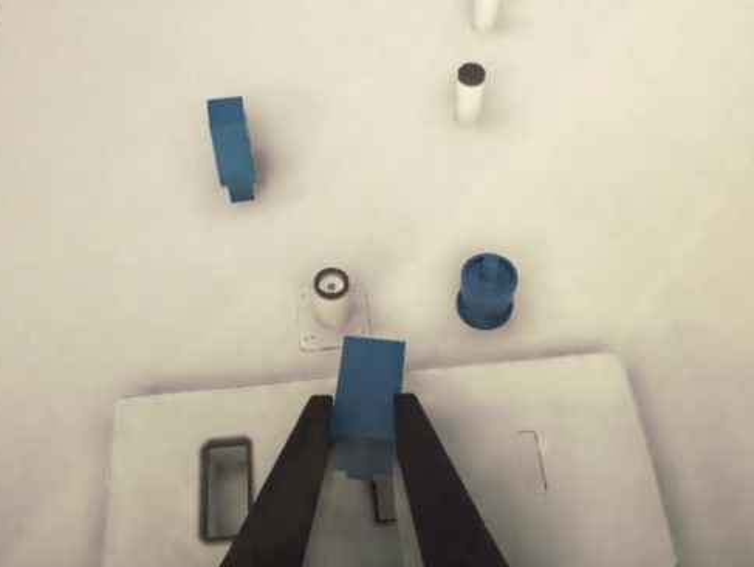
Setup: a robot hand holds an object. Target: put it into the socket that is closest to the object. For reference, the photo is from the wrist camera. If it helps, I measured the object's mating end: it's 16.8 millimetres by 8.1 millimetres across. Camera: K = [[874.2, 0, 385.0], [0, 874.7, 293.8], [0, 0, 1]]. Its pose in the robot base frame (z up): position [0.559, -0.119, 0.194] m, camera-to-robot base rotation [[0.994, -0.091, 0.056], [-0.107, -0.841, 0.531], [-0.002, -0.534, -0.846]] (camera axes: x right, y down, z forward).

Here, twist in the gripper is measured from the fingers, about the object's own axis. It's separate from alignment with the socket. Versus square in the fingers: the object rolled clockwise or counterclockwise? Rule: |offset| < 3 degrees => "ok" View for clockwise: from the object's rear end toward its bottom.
clockwise
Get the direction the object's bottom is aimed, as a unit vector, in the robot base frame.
[-0.01, -0.02, -1.00]
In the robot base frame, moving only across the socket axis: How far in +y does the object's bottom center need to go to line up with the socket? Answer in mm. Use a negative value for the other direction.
-5
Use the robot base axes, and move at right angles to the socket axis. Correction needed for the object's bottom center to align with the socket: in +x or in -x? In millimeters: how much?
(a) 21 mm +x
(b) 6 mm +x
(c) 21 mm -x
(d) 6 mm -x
b
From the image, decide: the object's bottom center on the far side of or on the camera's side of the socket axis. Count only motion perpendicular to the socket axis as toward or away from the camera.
far side
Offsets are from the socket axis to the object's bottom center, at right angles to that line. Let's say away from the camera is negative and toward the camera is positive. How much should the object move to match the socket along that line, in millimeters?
+5 mm
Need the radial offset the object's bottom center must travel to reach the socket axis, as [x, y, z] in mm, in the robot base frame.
[6.2, -5.4, 0.0]
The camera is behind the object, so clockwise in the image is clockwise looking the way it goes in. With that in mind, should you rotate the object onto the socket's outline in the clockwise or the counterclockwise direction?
Rotate it in the counterclockwise direction.
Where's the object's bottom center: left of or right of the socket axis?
left
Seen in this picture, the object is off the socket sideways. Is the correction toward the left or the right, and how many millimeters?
Toward the right, 7 mm
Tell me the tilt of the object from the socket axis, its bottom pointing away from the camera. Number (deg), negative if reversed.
-1
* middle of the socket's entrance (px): (401, 471)
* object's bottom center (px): (369, 443)
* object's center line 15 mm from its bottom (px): (368, 412)
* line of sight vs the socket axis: 21 degrees
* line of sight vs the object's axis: 24 degrees
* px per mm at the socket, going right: 4.7
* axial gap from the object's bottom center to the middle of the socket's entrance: 4 mm
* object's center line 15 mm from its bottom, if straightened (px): (368, 413)
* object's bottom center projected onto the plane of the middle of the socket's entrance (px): (369, 451)
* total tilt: 1 degree
